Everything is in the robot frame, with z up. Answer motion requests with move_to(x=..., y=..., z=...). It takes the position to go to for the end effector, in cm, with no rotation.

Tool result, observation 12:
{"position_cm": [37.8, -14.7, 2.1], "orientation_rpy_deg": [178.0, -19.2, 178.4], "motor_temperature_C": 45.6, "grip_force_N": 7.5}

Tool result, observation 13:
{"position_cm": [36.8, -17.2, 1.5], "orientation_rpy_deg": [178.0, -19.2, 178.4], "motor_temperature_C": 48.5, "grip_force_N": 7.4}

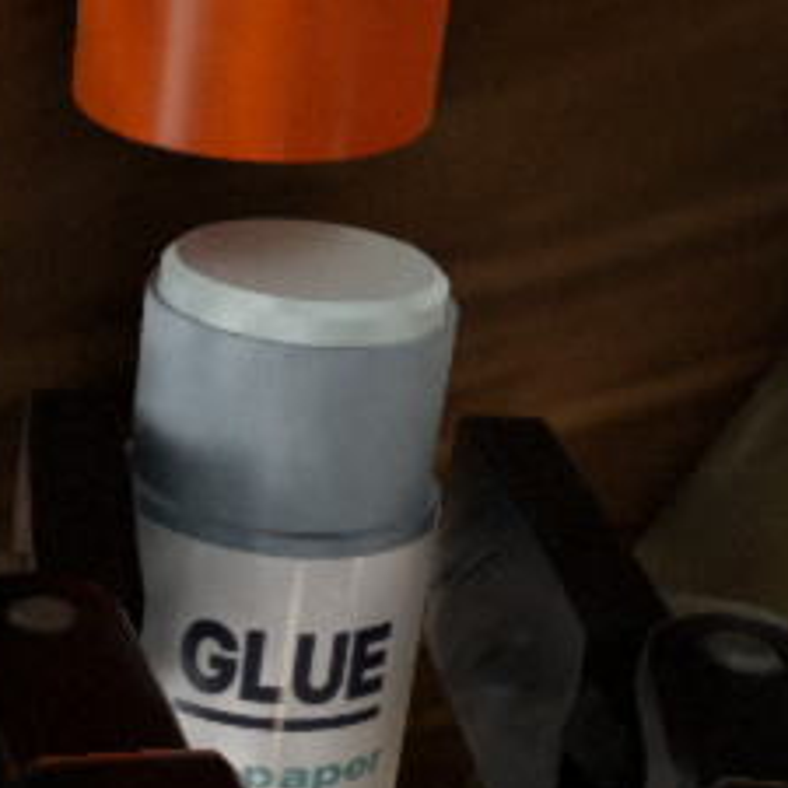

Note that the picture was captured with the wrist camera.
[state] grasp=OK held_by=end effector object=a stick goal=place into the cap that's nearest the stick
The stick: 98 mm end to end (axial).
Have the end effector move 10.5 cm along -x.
move_to(x=26.3, y=-17.2, z=1.5)
